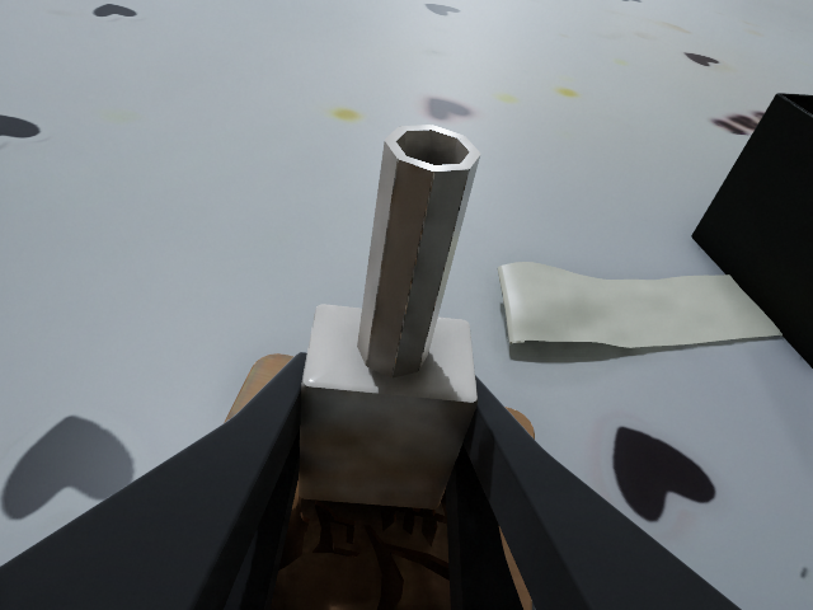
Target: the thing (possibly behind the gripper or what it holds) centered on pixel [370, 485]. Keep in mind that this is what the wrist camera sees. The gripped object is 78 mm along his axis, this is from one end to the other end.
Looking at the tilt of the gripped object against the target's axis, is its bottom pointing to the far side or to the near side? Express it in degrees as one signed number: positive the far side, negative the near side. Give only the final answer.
0
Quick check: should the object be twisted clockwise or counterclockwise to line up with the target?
clockwise
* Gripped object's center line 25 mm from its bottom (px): [384, 393]
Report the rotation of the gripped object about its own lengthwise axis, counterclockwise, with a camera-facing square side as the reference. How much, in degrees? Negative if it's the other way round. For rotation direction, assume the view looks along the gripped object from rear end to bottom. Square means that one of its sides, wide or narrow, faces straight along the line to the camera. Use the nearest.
+7
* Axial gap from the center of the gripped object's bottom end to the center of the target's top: 2.8 mm
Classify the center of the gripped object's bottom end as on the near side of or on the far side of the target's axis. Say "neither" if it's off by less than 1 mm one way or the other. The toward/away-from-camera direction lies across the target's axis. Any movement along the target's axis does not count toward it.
Far side
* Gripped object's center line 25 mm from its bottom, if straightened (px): [384, 394]
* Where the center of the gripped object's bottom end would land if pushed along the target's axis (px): [370, 469]
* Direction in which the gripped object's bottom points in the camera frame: [-0.15, 0.72, 0.67]
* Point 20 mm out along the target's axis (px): [381, 434]
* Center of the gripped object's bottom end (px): [371, 462]
